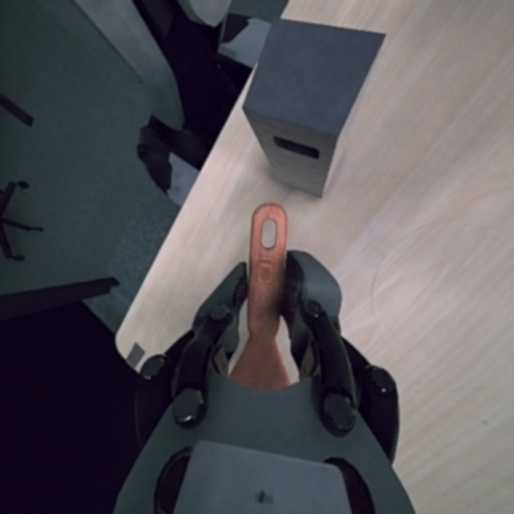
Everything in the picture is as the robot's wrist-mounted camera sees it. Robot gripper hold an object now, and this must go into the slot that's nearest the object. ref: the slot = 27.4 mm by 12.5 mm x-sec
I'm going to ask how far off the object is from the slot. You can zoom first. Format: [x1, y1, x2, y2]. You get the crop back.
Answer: [140, 80, 380, 320]
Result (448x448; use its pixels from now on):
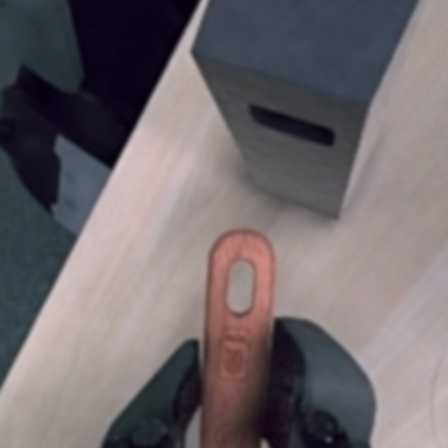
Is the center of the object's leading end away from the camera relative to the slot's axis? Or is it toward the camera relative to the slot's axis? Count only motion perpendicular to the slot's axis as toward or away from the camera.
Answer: Away
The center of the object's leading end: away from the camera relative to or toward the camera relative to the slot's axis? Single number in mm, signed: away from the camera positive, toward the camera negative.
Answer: +15.2
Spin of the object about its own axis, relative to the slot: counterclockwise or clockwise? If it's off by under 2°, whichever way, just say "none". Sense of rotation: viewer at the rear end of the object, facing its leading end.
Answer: Clockwise
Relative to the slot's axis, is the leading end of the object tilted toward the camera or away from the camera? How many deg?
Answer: Away, 1°
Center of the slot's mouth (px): (291, 126)
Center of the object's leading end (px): (244, 229)
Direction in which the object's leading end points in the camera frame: [0.06, -0.98, -0.17]
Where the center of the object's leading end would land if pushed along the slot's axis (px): (280, 142)
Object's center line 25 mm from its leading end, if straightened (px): (217, 293)
